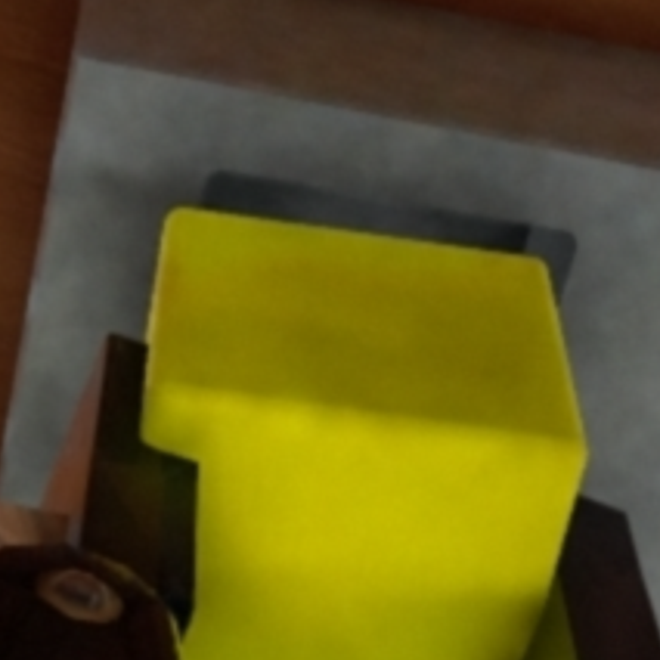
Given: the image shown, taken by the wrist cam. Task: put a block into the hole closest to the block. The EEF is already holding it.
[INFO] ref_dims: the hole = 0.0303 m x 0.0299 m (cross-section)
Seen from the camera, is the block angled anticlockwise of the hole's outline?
Yes

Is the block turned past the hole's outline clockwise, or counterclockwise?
counterclockwise

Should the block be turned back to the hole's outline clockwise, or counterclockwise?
clockwise

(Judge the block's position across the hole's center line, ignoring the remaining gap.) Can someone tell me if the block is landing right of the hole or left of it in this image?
It's landing left of it.

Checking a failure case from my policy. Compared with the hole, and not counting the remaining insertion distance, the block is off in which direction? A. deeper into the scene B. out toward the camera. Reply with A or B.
B

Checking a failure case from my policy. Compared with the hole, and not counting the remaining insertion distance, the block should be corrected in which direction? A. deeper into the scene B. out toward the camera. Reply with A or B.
A

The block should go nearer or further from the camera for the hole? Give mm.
Further, 2.4 mm.

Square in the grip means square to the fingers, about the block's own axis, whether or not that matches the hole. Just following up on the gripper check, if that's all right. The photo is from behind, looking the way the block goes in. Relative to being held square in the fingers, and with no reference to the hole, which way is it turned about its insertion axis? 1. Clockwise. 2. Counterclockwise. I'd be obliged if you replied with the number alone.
2

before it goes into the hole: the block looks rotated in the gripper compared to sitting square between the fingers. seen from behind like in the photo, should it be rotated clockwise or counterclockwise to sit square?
clockwise

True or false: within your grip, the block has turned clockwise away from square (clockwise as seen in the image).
False
